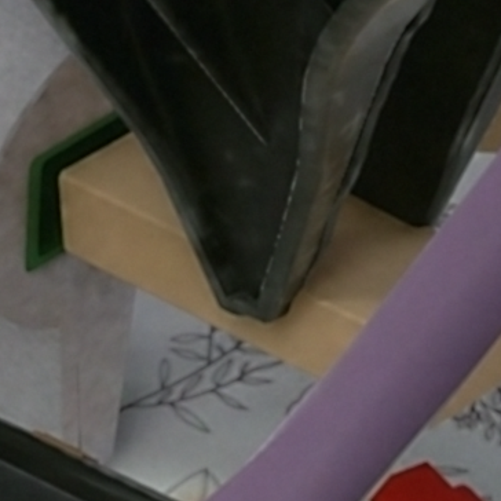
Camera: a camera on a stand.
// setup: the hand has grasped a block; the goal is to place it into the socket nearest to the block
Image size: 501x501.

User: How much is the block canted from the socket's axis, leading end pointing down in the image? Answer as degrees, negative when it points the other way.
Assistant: +6
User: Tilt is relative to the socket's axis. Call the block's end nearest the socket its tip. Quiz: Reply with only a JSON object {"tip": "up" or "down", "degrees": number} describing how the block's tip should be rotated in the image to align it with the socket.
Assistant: {"tip": "up", "degrees": 6}
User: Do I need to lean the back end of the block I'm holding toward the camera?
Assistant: No.
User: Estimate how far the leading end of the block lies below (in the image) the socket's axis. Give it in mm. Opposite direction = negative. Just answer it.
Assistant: +0.3
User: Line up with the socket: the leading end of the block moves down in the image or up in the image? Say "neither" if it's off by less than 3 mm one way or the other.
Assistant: neither
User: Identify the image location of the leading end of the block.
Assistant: (118,178)
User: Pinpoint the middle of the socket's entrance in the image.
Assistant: (108,170)
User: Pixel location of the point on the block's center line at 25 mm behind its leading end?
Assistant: (234,235)
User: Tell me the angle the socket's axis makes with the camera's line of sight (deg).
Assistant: 58
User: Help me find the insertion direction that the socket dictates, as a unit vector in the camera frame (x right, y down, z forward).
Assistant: [-0.68, -0.48, 0.54]
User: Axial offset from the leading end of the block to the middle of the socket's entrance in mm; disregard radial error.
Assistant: 2.8 mm
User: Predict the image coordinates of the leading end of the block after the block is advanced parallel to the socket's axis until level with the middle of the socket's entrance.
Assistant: (105,170)
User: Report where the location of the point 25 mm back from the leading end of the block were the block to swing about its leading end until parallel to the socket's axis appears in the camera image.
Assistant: (236,255)
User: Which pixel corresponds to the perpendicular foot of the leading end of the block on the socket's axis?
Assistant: (121,178)
